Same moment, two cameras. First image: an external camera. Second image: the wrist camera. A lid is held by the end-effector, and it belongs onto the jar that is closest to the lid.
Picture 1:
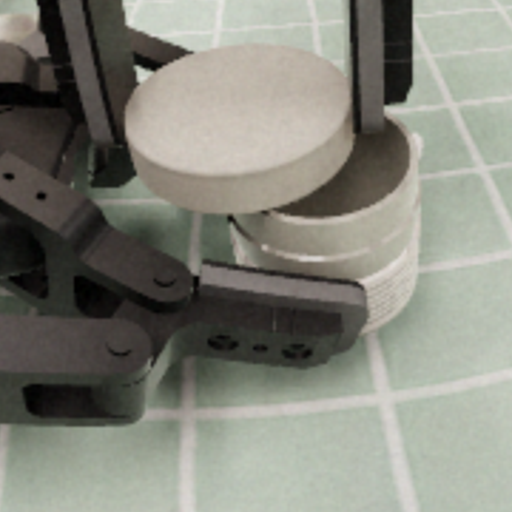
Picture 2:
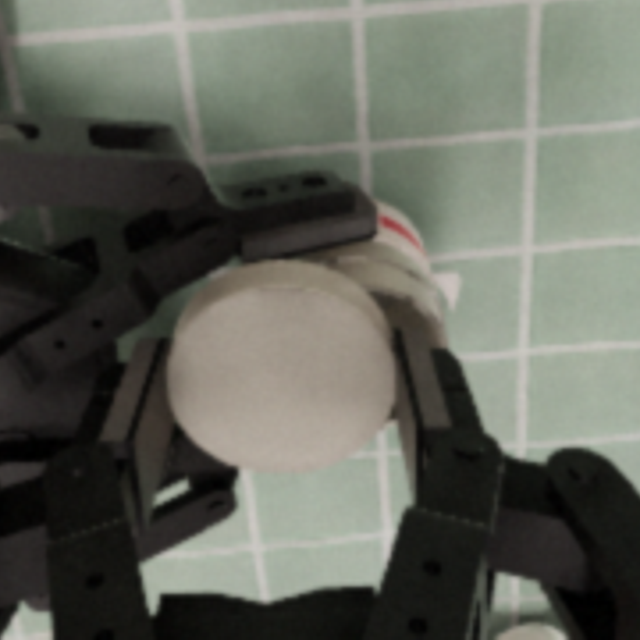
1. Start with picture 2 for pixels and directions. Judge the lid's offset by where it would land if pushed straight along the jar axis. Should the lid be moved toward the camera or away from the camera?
away from the camera
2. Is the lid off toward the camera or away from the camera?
toward the camera
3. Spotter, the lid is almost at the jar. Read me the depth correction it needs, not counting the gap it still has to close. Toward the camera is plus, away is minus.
-5 mm
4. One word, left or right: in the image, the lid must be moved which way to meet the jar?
right
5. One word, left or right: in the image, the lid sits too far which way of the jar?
left
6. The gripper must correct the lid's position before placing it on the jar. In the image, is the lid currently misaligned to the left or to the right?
To the left
